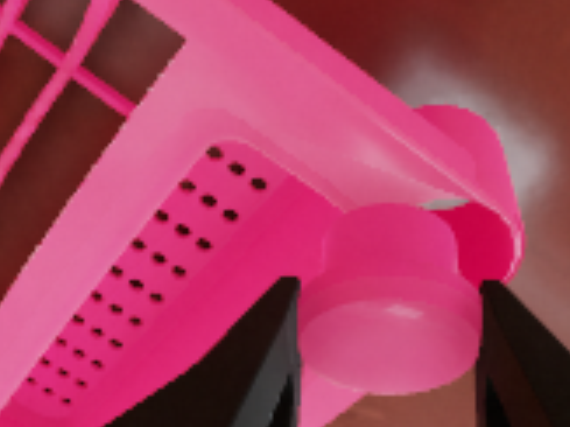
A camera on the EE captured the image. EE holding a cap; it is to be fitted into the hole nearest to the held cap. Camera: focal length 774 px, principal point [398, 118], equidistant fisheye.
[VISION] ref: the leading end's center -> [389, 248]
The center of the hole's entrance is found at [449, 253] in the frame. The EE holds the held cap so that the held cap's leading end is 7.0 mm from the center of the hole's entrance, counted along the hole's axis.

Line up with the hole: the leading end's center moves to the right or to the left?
Right
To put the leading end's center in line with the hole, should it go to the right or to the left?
Right
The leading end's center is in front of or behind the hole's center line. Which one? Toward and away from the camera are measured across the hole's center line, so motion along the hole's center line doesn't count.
In front
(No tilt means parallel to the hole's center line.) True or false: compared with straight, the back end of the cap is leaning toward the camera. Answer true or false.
false
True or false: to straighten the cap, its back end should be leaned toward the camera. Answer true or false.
true
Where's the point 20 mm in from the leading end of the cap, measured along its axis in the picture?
[389, 351]
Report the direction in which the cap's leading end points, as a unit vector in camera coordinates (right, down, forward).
[-0.01, -0.66, 0.76]
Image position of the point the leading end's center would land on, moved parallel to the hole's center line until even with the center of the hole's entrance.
[389, 223]
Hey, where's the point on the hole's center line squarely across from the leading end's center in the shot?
[451, 278]
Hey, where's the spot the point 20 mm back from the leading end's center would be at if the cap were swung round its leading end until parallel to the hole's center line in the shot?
[390, 332]
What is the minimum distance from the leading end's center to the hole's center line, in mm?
12.5 mm
